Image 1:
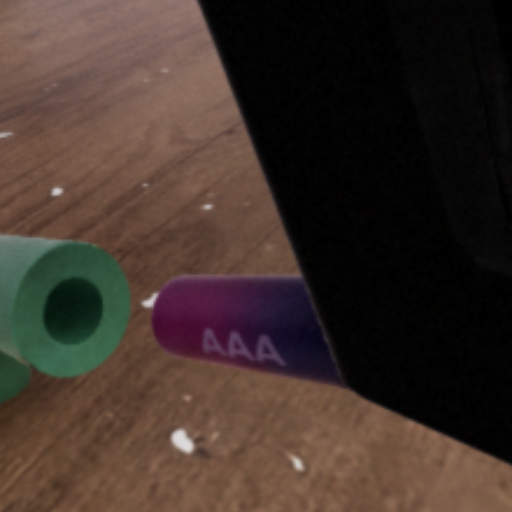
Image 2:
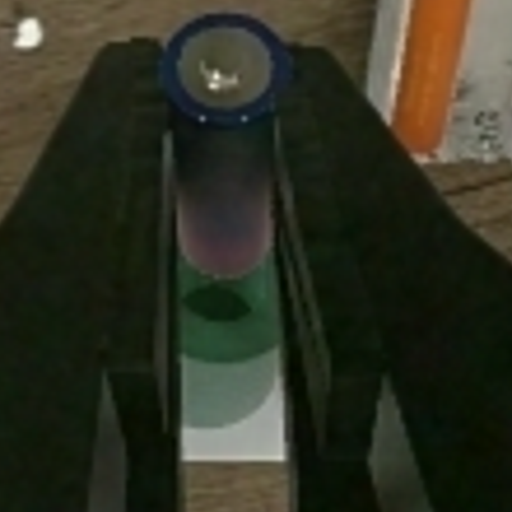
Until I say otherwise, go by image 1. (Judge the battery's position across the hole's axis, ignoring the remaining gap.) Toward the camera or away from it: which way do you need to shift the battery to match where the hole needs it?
Away
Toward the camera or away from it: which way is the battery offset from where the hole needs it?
Toward
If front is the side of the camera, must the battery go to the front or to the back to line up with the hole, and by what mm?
To the back, 1.0 mm.
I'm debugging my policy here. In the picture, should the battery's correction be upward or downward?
Downward
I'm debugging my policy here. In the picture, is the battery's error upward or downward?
Upward
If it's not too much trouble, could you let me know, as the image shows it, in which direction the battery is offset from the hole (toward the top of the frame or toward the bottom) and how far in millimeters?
Toward the top of the frame, 3.4 mm
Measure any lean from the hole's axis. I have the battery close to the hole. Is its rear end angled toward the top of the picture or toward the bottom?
Top
